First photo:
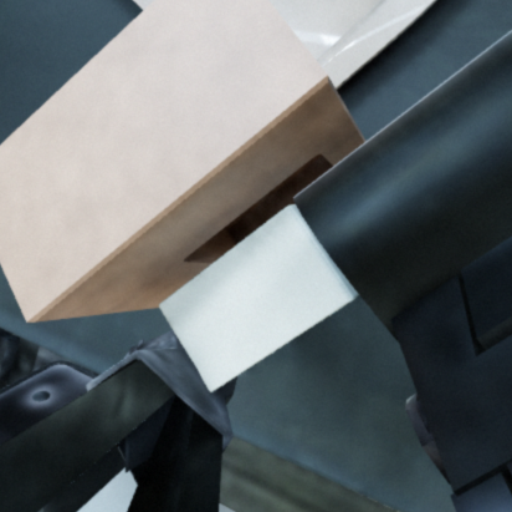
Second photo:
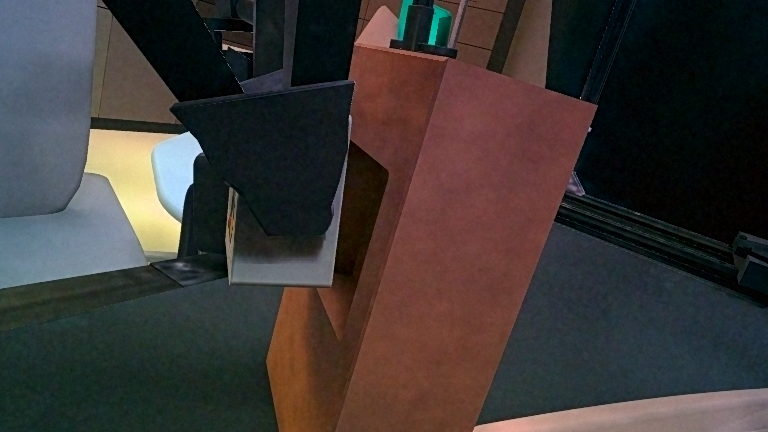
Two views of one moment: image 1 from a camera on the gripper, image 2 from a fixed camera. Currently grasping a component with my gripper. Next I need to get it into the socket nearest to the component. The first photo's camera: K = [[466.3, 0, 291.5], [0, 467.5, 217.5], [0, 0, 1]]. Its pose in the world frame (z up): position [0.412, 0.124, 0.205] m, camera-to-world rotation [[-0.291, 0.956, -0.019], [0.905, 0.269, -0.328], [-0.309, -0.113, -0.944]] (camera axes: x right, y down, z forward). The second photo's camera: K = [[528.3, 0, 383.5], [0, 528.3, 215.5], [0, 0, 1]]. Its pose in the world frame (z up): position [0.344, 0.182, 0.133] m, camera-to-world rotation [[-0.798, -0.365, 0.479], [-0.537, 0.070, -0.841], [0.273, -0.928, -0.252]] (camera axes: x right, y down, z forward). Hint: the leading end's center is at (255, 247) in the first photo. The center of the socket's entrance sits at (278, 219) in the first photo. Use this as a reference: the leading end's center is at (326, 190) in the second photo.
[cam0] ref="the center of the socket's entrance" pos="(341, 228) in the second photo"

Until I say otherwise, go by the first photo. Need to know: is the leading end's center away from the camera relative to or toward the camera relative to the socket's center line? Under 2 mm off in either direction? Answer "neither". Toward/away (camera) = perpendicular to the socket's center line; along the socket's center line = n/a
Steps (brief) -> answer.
The first photo: leading end at (255, 247), socket at (278, 219)
The second photo: leading end at (326, 190), socket at (341, 228)
Let g be the gap along the axis, d the offset away from the first photo's camera, and s the offset to the right in the first photo
s ≈ -8.4 mm
In the first photo it looks 2.5 mm out along the axis: 0.96 g + 0.29 d + 0.01 s = 2.5
In the second photo it looks -8.5 mm across the axis (down is positive): 0.84 d + 0.54 s = -8.5
Solving: g = 4.1 mm, d = -4.7 mm
Answer: toward
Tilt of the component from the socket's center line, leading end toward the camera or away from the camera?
toward
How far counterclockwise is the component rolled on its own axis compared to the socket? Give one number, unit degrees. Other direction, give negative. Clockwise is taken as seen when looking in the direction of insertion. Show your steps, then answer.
Across its leading end, its midline runs from (200, 288) to (316, 201)
Matched to the socket, that would run from (196, 290) to (318, 201)
So it's rolled about 7° counterclockwise
Answer: 7
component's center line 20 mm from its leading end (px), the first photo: (302, 319)
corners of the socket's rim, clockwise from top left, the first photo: (180, 261), (319, 152), (354, 186), (250, 265)
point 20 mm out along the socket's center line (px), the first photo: (323, 286)
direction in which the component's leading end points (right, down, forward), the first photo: [-0.55, -0.82, 0.16]
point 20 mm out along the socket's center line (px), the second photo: (257, 214)
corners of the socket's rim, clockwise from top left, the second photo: (343, 133), (390, 172), (340, 344), (307, 268)
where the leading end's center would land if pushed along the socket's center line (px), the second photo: (342, 193)
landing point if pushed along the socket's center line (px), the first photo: (246, 233)
